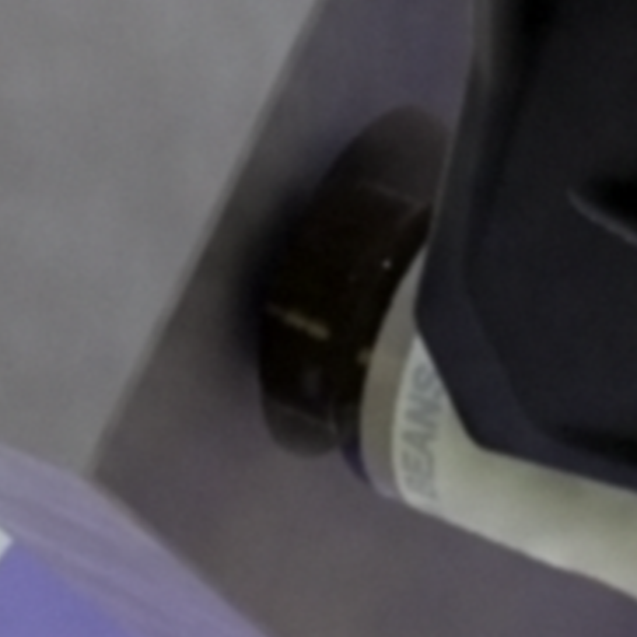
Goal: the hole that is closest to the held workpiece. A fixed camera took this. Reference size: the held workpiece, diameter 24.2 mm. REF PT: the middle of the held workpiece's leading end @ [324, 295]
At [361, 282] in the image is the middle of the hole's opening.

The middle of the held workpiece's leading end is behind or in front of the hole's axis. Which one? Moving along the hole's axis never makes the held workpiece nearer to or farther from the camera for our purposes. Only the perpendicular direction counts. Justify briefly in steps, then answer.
Leading end at [324, 295], hole at [361, 282]
Gap along the axis ≈ 2.9 mm
Pushed straight in, it lands at [291, 282]
Its miss has a component of 64.9 px toward the viewer
Scale that way ≈ 5.7 px/mm
Offset = 64.9 / 5.7 = 11.4 mm
Answer: In front
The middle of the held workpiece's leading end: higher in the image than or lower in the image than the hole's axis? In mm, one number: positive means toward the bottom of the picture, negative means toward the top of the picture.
1.9
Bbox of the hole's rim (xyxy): [259, 105, 459, 458]
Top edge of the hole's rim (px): [428, 107]
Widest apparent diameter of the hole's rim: 372 px
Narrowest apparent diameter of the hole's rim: 160 px
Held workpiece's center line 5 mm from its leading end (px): [380, 317]
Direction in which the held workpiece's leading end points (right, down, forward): [-0.82, -0.35, 0.45]
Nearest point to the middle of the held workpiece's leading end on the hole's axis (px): [393, 294]
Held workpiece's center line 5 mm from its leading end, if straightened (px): [381, 317]
